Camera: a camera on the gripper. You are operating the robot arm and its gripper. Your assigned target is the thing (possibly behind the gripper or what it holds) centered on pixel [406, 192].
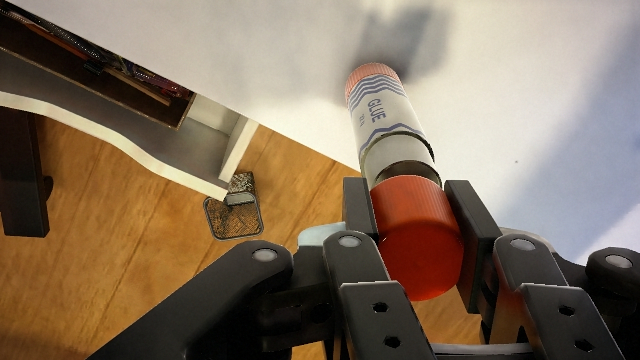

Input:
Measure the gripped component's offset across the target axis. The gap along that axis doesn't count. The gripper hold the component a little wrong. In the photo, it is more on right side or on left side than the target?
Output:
Left side
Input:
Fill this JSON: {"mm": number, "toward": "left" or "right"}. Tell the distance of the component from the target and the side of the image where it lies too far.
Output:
{"mm": 3, "toward": "left"}
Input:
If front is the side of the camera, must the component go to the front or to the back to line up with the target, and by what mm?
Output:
To the back, 3 mm.
